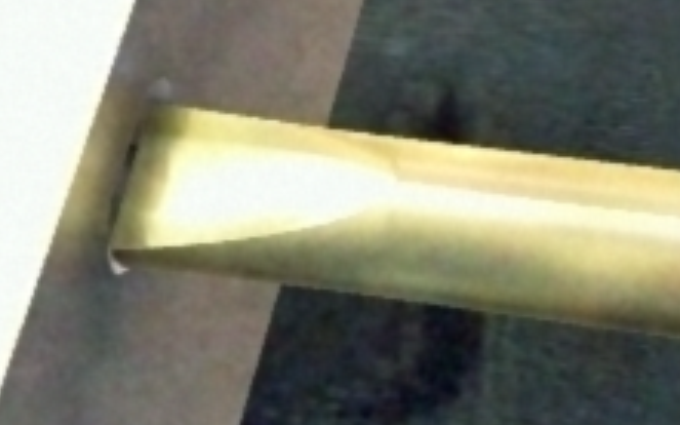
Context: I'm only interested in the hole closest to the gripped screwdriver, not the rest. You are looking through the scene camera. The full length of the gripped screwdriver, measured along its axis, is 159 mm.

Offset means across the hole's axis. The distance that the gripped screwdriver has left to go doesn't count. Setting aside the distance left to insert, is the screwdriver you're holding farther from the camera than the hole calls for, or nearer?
Nearer
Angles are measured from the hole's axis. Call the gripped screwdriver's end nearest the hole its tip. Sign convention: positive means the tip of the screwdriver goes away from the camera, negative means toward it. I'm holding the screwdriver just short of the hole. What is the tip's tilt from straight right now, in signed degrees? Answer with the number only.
5
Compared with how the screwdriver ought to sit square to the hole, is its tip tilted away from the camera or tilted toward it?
Away from the camera
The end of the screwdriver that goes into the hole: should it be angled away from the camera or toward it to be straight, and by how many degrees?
Toward the camera, 5°
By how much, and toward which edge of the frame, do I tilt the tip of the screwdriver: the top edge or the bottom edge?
5° toward the top edge
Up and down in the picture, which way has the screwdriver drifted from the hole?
Down
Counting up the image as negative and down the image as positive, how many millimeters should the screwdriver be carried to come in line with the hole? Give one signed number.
-0.7 mm
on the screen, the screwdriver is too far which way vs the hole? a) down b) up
a
